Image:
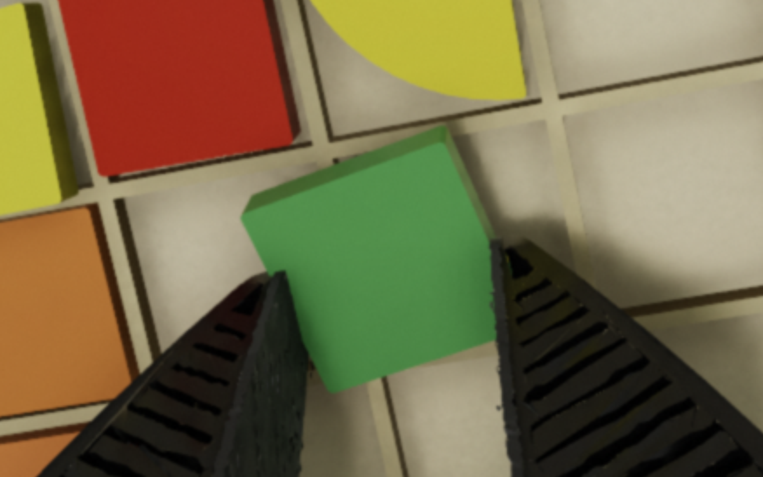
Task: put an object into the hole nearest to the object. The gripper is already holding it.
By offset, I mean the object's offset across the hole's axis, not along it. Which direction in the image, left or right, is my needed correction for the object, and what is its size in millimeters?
Right, 8 mm

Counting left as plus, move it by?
-8 mm

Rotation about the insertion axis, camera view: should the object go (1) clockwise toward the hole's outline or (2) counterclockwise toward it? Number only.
1

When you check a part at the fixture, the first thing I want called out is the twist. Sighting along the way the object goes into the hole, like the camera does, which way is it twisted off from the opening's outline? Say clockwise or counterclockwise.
counterclockwise

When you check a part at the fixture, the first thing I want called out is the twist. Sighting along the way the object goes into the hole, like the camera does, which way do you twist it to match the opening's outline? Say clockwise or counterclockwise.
clockwise

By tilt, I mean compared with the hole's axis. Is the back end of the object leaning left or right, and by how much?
Right, 4°

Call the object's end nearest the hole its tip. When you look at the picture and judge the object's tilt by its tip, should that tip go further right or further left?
The tip should go further right.

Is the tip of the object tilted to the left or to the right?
The tip is tilted to the left.

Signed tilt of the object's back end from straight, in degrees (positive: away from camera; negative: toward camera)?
+8°

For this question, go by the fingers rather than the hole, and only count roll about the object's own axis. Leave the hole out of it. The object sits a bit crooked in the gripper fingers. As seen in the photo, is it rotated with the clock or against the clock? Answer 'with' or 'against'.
against

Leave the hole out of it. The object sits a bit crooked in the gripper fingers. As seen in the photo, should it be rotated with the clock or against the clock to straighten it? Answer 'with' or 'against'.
with
